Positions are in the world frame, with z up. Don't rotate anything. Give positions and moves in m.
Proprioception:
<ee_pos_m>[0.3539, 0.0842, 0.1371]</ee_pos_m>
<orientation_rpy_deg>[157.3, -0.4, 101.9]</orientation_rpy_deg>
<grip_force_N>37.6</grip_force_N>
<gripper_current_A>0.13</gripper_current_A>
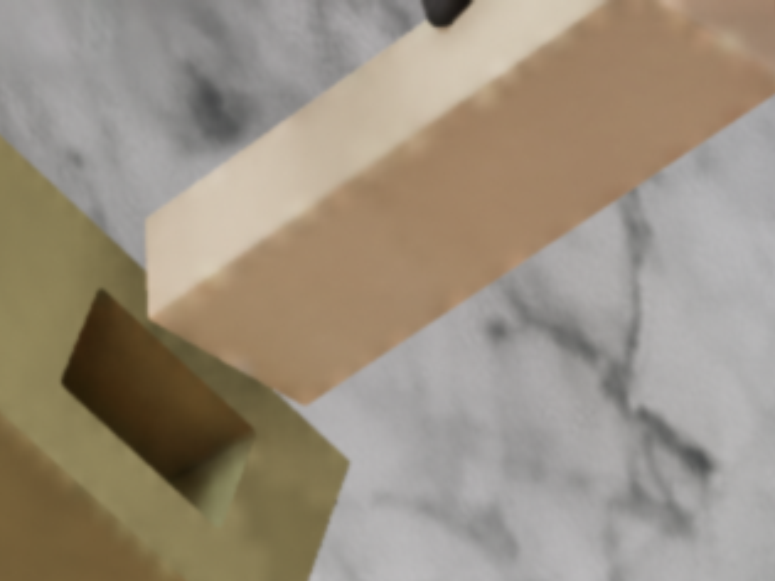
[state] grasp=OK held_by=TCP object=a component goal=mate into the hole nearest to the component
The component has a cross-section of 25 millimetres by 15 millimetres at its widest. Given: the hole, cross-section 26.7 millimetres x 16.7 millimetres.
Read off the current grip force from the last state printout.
37.6 N
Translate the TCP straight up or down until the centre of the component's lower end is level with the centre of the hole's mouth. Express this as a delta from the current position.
[0.0000, 0.0000, -0.0120]
